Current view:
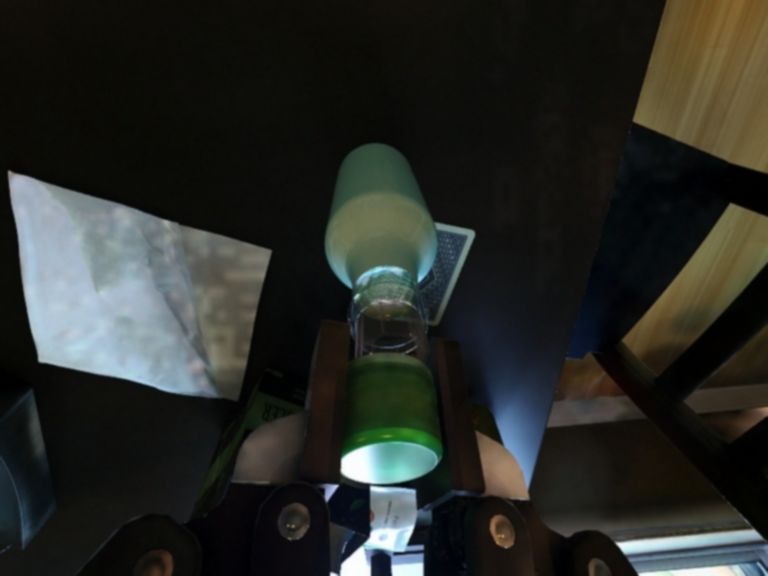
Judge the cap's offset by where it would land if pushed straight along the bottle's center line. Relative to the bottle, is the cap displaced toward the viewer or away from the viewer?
Away from the viewer
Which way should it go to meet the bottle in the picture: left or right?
Right
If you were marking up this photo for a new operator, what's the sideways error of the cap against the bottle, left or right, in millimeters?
Left, 3 mm
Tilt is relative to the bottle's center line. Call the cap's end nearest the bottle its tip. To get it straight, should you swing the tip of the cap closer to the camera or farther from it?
farther
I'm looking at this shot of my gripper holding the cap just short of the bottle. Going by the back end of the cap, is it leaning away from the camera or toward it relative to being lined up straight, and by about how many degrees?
Away from the camera, 9°
